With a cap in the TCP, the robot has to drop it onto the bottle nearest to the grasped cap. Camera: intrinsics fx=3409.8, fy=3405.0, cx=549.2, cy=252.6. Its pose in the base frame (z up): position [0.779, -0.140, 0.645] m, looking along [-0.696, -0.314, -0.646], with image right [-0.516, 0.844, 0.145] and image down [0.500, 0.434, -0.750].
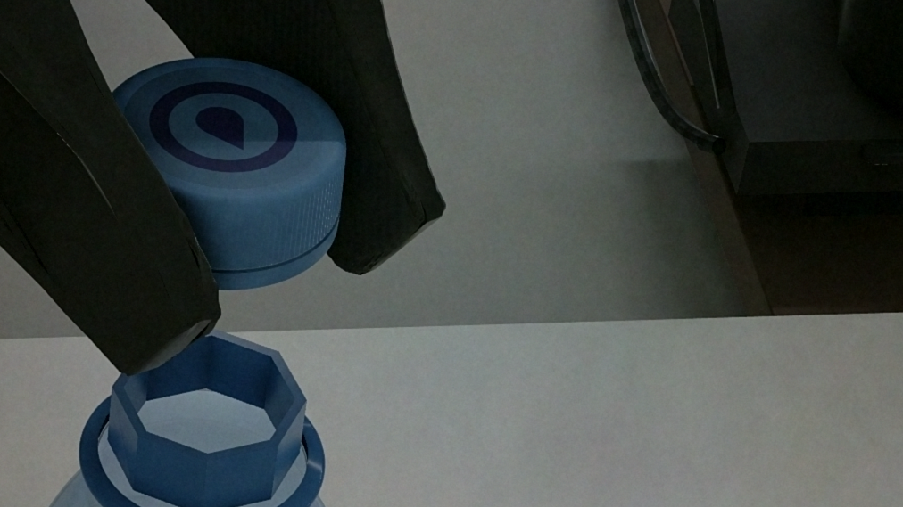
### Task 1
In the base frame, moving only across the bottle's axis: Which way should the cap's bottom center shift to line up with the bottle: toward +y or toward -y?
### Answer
+y
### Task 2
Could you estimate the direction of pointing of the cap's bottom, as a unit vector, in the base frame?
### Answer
[0.03, 0.01, -1.00]
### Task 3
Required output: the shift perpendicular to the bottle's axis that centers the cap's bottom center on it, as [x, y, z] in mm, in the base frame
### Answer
[-2.8, 0.7, 0.0]
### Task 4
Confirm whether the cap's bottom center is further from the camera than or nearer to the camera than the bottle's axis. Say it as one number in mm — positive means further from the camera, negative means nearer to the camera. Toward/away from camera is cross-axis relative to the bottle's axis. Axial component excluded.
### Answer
-2.0
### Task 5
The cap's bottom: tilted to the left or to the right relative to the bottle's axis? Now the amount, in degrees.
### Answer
left, 1 degree
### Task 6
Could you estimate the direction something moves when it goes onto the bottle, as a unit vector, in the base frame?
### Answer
[0.00, 0.00, -1.00]
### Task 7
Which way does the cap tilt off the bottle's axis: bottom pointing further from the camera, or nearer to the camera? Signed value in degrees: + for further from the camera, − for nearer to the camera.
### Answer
-2
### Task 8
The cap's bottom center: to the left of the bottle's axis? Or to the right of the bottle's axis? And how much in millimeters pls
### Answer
left, 2.1 mm
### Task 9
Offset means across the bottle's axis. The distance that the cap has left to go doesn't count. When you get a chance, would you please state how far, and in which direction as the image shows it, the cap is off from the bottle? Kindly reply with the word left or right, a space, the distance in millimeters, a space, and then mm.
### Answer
left 2.1 mm
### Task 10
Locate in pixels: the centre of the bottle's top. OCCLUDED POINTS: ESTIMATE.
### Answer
[209, 392]
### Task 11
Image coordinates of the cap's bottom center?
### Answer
[213, 210]
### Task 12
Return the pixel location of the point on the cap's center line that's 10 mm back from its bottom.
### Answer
[220, 147]
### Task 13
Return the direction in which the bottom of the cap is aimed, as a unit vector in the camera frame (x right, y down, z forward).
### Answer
[-0.16, 0.77, 0.62]
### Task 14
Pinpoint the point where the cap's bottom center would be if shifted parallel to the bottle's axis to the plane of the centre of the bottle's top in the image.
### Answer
[192, 401]
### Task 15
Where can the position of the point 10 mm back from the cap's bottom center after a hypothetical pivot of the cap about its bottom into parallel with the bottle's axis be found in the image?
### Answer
[219, 149]
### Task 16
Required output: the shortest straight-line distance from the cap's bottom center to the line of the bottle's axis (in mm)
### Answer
2.9 mm
